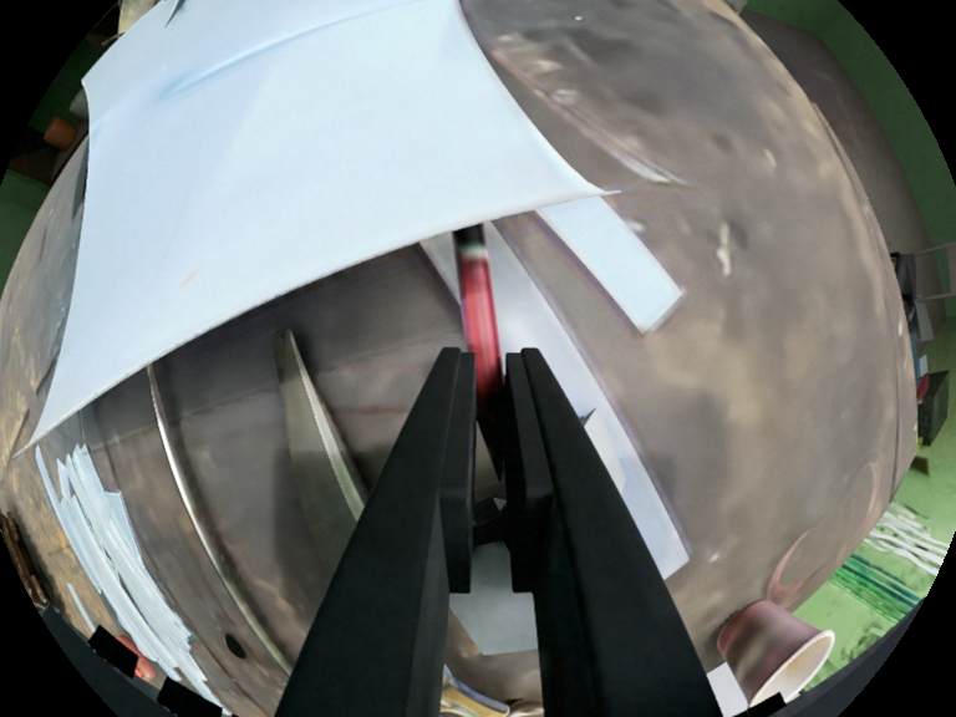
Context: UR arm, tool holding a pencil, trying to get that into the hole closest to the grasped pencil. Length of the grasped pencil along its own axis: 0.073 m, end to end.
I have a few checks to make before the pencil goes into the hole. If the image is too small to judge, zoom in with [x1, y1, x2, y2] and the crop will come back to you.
[400, 330, 640, 570]
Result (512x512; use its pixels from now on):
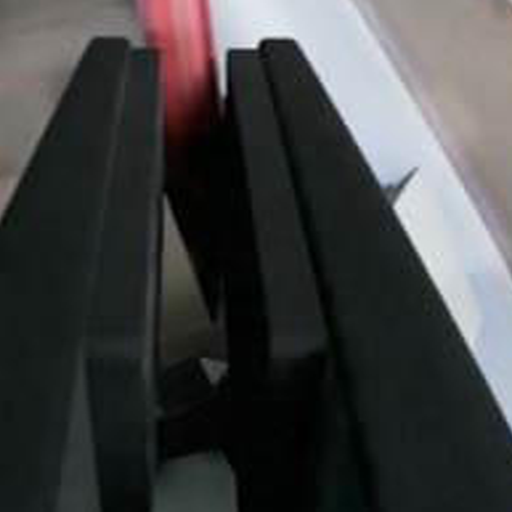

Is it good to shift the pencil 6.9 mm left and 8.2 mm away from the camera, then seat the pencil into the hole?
No. That move goes the wrong way. Tilt the pencil's tail end 17 degrees left and 7 degrees away from the camera, pivoting on its leading end. Shift the pencil 6.9 mm left and 8.2 mm toward the camera. Then guide it straight in.
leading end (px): x=214, y=322
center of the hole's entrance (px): x=171, y=388
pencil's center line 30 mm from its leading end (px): x=179, y=43
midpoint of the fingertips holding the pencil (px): x=192, y=146
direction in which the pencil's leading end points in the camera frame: [0.13, 0.99, 0.04]
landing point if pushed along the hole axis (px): x=220, y=335
